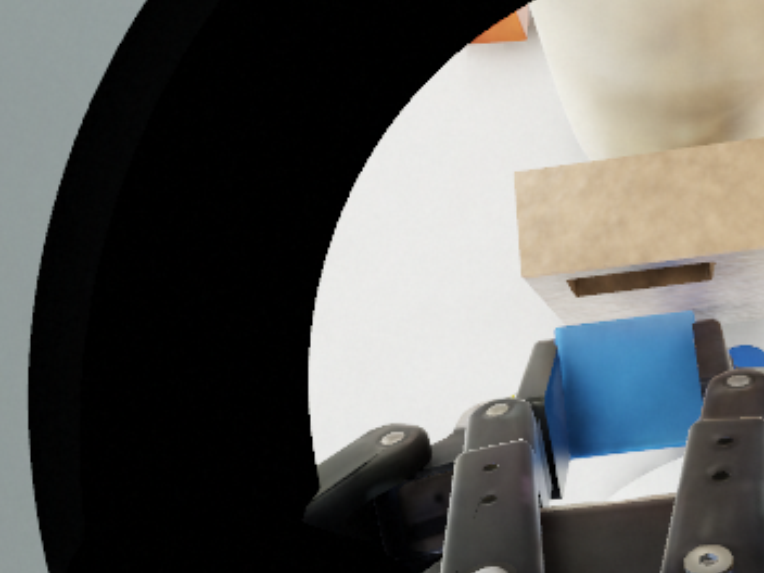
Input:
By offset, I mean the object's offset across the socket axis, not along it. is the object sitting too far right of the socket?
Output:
no
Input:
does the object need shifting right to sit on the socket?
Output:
yes
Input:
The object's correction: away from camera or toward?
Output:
Away from the camera.
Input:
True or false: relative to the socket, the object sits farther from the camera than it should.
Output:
False
